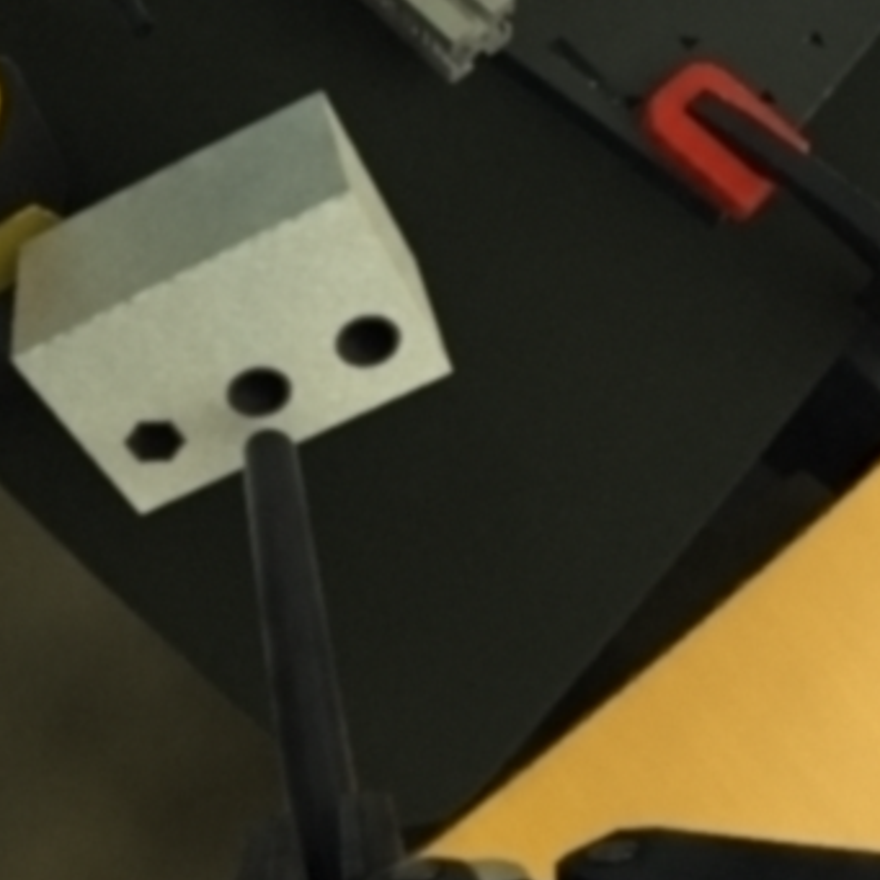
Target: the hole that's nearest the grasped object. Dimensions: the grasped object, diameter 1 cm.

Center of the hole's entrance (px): (259, 392)
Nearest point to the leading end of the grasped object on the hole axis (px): (265, 428)
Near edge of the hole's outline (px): (255, 370)
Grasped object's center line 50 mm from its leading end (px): (293, 623)
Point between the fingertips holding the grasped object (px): (332, 875)

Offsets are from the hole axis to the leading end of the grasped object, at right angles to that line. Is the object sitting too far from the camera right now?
Yes
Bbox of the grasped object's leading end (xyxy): [243, 423, 292, 463]
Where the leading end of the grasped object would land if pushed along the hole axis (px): (262, 407)

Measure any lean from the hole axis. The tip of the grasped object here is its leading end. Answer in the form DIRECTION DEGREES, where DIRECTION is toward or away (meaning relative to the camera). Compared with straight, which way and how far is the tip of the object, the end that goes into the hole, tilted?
away 7
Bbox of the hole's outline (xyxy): [231, 370, 286, 413]
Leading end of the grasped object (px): (268, 443)
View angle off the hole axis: 40 degrees
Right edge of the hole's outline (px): (286, 388)
